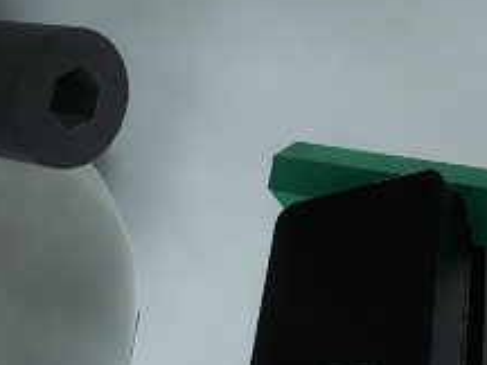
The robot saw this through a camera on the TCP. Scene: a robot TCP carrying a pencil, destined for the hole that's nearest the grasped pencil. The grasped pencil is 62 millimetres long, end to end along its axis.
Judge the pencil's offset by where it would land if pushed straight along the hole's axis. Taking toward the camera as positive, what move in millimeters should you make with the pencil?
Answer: 6.6 mm
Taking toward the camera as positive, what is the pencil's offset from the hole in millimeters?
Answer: -6.6 mm
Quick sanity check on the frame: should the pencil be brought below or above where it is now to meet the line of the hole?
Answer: Above
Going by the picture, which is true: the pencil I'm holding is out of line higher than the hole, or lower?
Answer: lower
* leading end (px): x=287, y=174
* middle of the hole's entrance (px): x=75, y=98
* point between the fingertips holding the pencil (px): x=393, y=222
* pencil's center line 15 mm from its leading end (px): x=383, y=190
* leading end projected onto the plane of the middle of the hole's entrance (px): x=103, y=143
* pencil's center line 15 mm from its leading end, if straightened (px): x=383, y=191
